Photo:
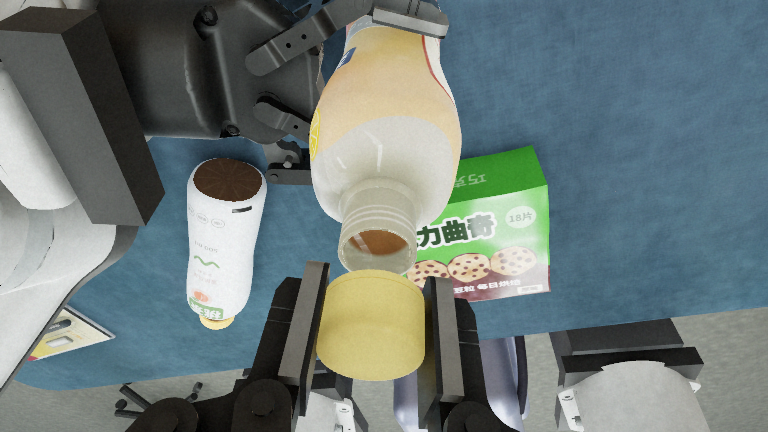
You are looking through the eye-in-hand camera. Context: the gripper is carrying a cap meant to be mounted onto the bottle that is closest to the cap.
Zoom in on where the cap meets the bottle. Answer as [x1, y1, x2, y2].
[220, 180, 440, 400]
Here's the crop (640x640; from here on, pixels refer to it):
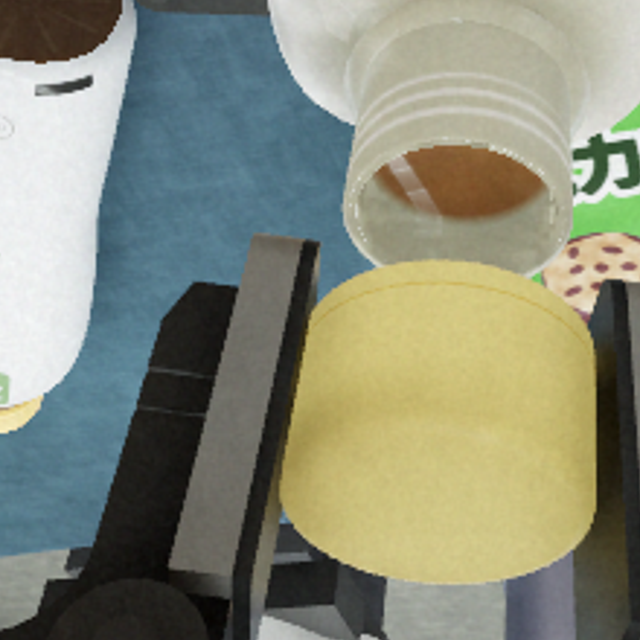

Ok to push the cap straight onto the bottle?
Not yet. Shift the cap 5 mm towards the camera. Then push it straight on.
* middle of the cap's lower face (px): [448, 352]
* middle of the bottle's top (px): [457, 219]
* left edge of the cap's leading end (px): [303, 341]
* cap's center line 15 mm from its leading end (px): [438, 480]
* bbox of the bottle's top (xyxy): [342, 137, 571, 292]
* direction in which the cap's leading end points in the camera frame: [0.05, -0.68, 0.73]
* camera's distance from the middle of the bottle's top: 13.8 cm
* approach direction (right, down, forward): [0.04, -0.68, 0.73]
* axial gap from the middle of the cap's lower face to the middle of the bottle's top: 14 mm
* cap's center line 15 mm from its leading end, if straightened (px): [439, 480]
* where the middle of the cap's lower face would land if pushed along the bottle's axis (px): [455, 248]
